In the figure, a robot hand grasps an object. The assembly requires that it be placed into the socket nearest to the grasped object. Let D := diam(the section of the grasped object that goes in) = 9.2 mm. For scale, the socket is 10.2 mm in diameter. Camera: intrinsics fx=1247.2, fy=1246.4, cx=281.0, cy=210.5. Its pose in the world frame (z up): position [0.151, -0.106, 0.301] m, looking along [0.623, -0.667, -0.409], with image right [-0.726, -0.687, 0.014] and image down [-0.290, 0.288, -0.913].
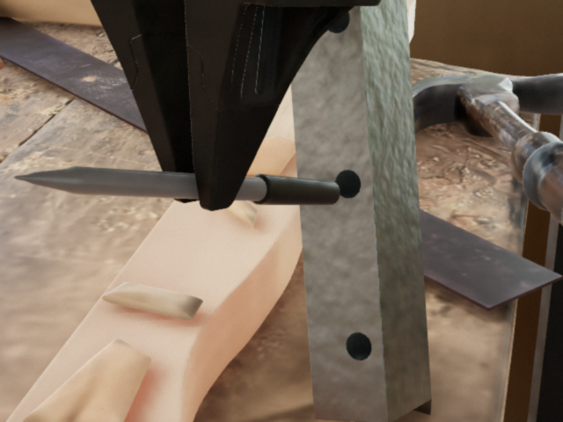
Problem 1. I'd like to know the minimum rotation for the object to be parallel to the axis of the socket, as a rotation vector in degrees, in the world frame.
[-4, -3, 7]

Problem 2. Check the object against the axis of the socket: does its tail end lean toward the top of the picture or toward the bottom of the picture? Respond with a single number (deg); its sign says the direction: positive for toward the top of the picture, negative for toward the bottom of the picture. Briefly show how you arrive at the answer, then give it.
Leading end at (332, 193)
50 mm back along its center line: (244, 188)
If it were straight, that would be at (258, 206)
The difference has a component of 19.9 px toward the top of the picture
At about 3.21 px/mm, that's 19.9 / 3.21 = 6.2 mm
Its tail end leans asin(6.2 / 50) = 7° that way, so its leading end points toward the bottom of the picture
Final answer: 7

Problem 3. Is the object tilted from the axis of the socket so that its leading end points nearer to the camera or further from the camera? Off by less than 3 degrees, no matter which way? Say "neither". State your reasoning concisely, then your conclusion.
If it were straight, the object would be seen about 28° from end-on
It's seen about 33° from end-on
Its tail end leans 33 - 28 = 5° further from the camera, so its leading end points nearer to the camera
Final answer: nearer

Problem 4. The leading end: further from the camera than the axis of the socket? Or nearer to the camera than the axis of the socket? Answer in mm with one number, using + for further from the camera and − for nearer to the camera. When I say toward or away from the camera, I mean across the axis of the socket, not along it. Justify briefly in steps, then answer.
Leading end at (332, 193), socket at (347, 184)
Gap along the axis ≈ 20.1 mm
Pushed straight in, it lands at (358, 188)
Its miss has a component of 9.4 px nearer to the camera
Scale that way ≈ 2.49 px/mm
Offset = 9.4 / 2.49 = 3.8 mm
Final answer: -3.8

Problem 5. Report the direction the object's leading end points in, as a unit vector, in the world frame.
[0.08, -0.94, -0.34]

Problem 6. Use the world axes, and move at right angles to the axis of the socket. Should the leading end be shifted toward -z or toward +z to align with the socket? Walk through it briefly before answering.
Move toward the bottom of the picture ≈ -2.2 mm, along [-0.41, 0.16, -0.90]
Move further from the camera ≈ 3.8 mm, along [0.89, 0.29, -0.35]
z: -2.2 × -0.9 + 3.8 × -0.35 = 0.7 mm
Final answer: +z

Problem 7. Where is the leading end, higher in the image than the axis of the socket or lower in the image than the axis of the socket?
lower

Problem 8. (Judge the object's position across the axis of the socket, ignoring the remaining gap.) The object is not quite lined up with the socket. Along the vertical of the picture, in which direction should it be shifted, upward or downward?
Upward
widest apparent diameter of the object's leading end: 24 px
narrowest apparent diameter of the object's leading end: 20 px
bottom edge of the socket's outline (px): (350, 198)
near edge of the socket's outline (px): (360, 181)
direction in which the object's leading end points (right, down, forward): [0.58, 0.02, 0.81]
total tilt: 9 degrees
